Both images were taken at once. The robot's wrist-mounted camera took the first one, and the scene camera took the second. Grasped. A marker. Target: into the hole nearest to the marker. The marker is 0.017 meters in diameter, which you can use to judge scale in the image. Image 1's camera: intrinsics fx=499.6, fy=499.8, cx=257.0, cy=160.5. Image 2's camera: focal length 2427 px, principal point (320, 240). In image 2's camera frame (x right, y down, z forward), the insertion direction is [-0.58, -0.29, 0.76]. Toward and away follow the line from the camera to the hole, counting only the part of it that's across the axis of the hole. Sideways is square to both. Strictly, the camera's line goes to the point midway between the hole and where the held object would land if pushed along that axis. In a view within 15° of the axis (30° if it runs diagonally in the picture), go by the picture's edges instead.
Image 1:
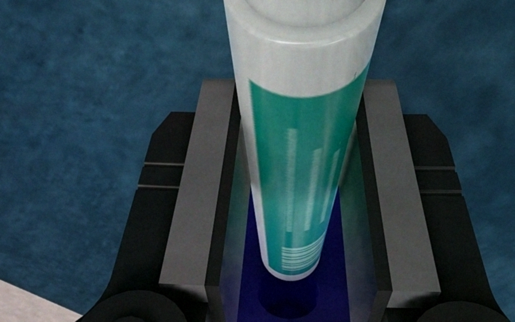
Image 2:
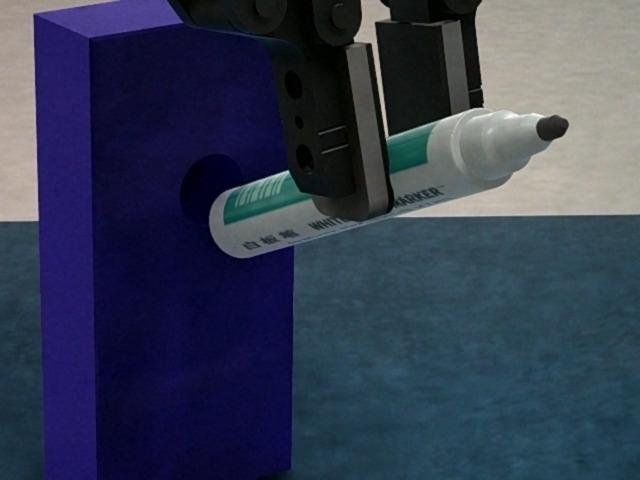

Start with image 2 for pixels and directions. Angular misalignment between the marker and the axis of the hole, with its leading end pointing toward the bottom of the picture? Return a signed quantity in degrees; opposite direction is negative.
+20

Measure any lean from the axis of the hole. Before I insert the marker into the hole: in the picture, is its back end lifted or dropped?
Lifted

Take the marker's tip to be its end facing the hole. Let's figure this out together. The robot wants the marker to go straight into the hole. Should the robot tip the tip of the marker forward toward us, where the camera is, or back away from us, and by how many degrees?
Forward toward us, 16 degrees.

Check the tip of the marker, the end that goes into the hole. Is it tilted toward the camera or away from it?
Away from it

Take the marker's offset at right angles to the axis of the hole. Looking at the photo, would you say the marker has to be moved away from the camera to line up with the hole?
No
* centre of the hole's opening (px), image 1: (288, 291)
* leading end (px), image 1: (290, 251)
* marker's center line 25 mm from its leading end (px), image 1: (291, 224)
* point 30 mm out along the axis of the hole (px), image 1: (290, 220)
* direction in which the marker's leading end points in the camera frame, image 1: [0.05, 0.43, 0.90]
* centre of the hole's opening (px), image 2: (211, 190)
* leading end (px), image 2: (239, 223)
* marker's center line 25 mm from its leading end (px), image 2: (291, 207)
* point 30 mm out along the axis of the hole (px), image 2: (281, 225)
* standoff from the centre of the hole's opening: 12 mm
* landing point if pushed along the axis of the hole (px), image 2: (212, 209)
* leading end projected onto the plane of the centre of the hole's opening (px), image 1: (289, 277)
